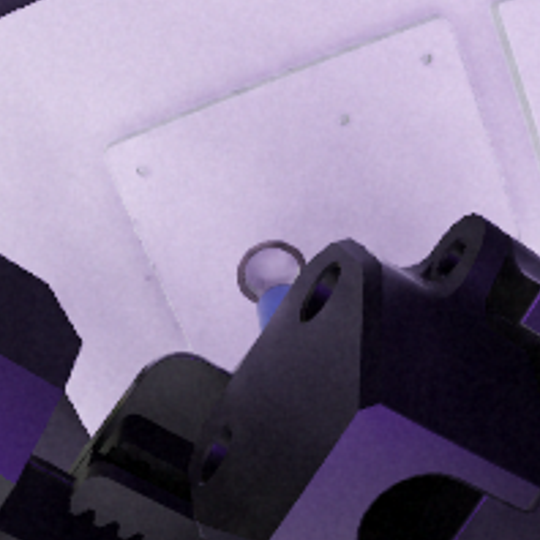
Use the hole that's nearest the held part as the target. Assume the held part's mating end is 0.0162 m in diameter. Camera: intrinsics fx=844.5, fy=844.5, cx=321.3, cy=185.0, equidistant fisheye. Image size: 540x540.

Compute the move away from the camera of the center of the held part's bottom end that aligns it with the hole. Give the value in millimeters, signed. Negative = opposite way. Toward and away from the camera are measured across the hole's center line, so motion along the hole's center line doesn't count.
-4
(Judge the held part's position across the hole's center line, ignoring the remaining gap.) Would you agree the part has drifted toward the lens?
No
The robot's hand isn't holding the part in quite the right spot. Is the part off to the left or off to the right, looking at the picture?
It's off to the right.
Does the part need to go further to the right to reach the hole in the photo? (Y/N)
N
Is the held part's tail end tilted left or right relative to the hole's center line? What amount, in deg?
Can't tell exactly from this view: somewhere between 5° left and 31° right. A closer look or another angle would help.
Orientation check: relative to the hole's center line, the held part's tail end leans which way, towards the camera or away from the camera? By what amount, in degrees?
Can't tell exactly from this view: somewhere between 28° towards and 8° away. A closer look or another angle would help.
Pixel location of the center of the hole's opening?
(272, 275)
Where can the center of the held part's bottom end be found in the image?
(284, 309)
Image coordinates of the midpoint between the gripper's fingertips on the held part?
(298, 349)
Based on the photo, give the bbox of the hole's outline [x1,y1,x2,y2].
[244, 248, 300, 300]
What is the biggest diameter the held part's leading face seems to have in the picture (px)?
56
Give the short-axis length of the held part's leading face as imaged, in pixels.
53
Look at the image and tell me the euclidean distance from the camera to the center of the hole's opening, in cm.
25.9 cm
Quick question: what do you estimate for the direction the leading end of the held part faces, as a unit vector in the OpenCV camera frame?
[-0.15, -0.19, 0.97]
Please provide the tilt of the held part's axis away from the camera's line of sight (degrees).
20
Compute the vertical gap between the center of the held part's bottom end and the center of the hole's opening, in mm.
20
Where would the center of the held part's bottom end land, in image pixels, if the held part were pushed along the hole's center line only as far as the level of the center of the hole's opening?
(279, 285)
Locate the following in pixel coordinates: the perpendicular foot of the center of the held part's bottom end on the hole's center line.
(276, 298)
